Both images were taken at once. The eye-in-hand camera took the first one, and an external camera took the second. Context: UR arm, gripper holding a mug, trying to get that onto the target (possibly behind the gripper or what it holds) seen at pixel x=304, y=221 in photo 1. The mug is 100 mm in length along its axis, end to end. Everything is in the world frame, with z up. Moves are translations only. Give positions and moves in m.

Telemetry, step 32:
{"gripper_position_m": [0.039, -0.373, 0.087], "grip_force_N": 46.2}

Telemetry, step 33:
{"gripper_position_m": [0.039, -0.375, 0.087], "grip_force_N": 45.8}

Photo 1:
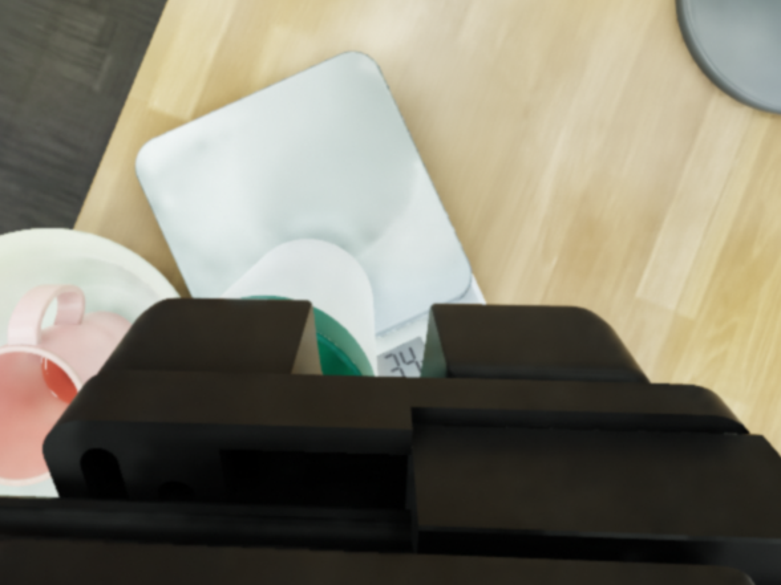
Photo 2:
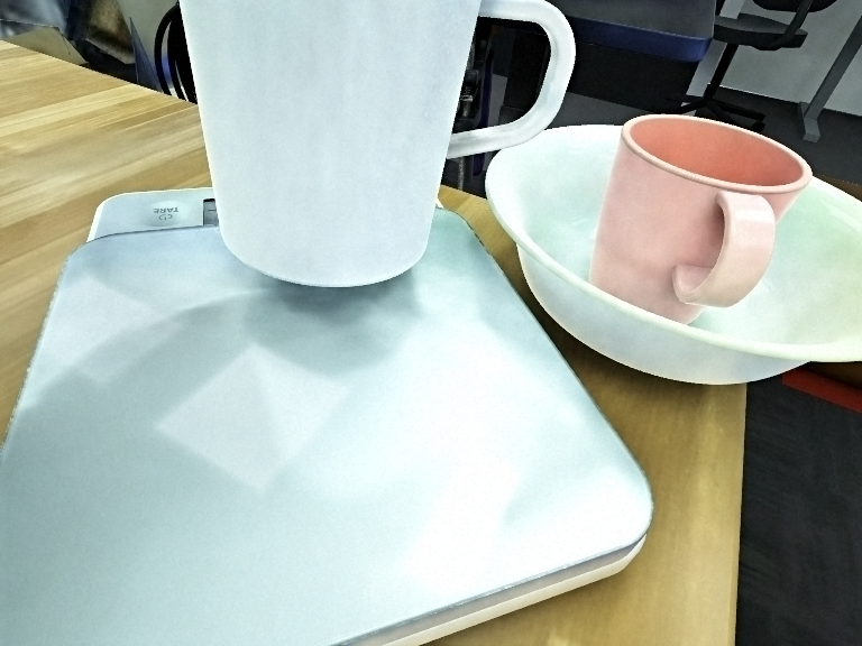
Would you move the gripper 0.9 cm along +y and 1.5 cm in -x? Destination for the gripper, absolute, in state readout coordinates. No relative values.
[0.024, -0.366, 0.087]

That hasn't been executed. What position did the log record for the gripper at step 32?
[0.039, -0.373, 0.087]
